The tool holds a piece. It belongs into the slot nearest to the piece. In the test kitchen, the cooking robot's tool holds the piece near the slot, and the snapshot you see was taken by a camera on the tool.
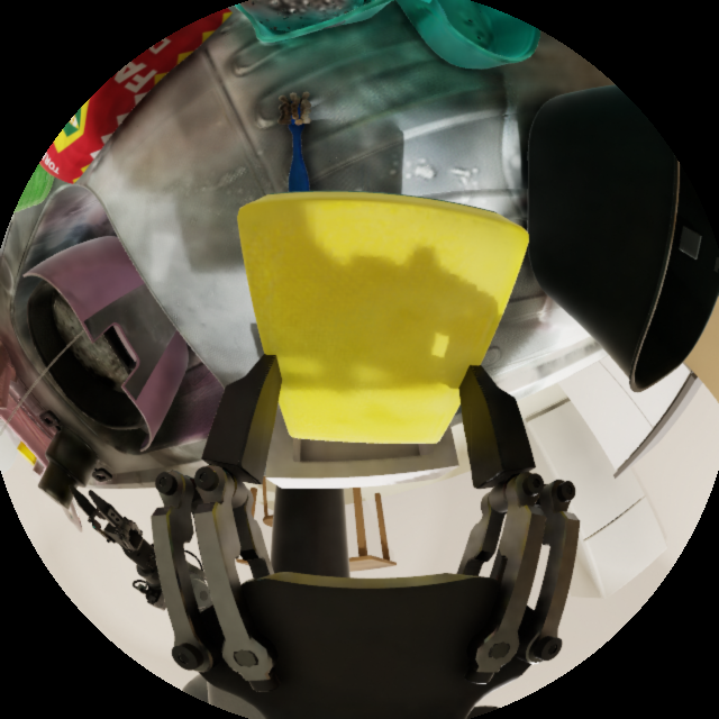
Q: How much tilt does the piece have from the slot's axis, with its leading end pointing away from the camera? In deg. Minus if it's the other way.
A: -10.3
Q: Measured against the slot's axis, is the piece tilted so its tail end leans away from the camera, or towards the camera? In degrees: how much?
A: 10.3° away
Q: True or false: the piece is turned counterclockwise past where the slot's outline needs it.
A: False
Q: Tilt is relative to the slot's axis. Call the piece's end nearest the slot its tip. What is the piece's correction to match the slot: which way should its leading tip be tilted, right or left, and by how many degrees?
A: Left, 3.2 degrees
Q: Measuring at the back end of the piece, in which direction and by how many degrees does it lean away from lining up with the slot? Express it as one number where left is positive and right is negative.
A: +3.2°
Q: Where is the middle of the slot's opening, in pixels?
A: (363, 438)
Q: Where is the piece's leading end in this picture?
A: (365, 425)
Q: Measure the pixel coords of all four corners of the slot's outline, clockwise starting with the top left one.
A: (293, 418), (427, 413), (434, 453), (292, 462)
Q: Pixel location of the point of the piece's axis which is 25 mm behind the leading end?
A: (368, 399)
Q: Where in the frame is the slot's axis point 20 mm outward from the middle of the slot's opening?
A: (366, 426)
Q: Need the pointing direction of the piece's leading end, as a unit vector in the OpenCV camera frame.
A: [-0.04, 0.72, 0.69]
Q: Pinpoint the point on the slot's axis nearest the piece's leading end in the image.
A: (366, 428)
